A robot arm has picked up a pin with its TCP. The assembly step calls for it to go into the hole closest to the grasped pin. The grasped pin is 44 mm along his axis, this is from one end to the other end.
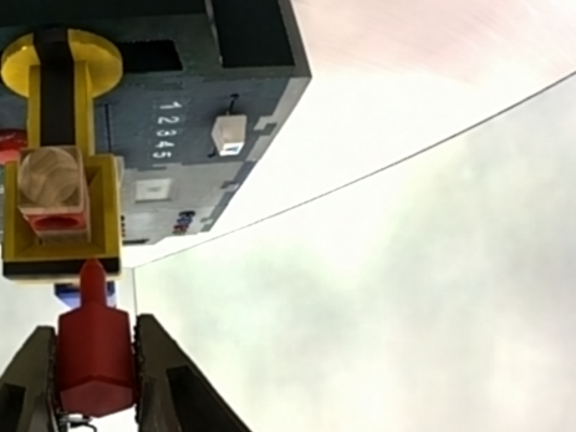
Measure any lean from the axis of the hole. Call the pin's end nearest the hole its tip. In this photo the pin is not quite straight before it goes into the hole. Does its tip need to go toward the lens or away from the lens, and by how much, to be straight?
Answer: Toward the lens, 36.1°
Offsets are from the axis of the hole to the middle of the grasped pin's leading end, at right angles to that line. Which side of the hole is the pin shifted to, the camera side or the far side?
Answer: The far side, 2.3 mm.
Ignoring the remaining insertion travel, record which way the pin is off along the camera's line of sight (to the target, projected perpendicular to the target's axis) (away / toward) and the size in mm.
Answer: Away, 2.3 mm
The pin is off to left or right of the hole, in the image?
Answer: Right
